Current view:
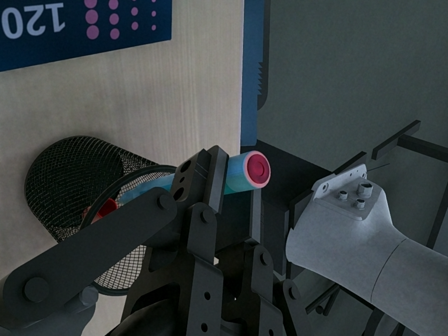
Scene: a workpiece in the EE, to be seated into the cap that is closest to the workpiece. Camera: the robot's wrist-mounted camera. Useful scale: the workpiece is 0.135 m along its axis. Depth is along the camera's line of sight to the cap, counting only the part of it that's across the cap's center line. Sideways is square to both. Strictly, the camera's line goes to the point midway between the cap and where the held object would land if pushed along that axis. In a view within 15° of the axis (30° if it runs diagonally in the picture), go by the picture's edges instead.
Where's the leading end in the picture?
[120, 201]
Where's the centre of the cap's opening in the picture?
[107, 208]
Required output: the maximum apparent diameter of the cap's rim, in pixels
19 px
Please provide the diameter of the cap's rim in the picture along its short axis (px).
18 px
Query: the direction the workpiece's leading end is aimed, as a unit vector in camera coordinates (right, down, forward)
[-0.64, 0.17, 0.75]
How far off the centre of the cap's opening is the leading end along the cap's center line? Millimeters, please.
28 mm
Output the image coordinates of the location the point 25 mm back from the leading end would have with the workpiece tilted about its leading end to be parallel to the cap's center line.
[133, 195]
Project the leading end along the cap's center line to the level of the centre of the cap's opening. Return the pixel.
[106, 207]
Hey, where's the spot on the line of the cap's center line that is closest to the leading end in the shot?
[120, 202]
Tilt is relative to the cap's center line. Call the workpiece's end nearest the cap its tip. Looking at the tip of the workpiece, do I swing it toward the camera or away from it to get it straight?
Away
